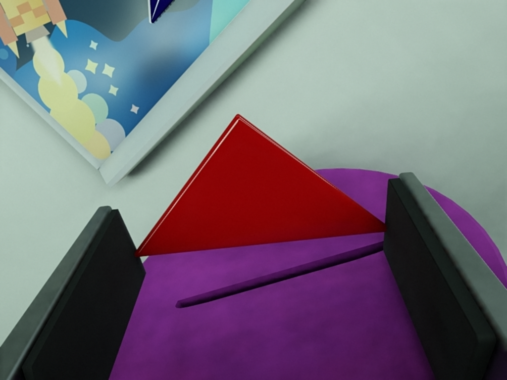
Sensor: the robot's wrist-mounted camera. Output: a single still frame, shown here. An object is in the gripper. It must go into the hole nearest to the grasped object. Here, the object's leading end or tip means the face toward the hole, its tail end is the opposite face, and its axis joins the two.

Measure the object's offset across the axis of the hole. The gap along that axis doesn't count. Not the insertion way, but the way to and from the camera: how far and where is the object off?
8.0 mm too close to the camera
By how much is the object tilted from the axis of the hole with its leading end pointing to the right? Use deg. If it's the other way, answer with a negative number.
-12.8
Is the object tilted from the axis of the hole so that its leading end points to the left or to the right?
left
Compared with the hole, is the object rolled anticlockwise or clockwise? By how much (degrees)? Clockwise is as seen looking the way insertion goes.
3.2° clockwise
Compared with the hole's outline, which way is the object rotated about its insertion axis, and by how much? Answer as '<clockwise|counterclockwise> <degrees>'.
clockwise 3.2
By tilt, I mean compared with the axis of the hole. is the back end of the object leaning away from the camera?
yes
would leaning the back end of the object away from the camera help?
no
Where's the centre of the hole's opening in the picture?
[278, 276]
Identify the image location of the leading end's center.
[258, 244]
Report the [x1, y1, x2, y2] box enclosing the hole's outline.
[175, 242, 388, 306]
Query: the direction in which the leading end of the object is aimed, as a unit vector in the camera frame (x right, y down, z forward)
[0.14, 0.91, 0.39]
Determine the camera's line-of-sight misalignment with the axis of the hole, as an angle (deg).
45.3
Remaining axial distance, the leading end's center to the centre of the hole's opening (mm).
24.5 mm
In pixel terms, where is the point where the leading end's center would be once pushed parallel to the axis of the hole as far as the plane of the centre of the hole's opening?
[280, 293]
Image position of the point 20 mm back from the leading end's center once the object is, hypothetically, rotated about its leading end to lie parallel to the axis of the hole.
[236, 194]
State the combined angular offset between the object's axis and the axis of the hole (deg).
14.4
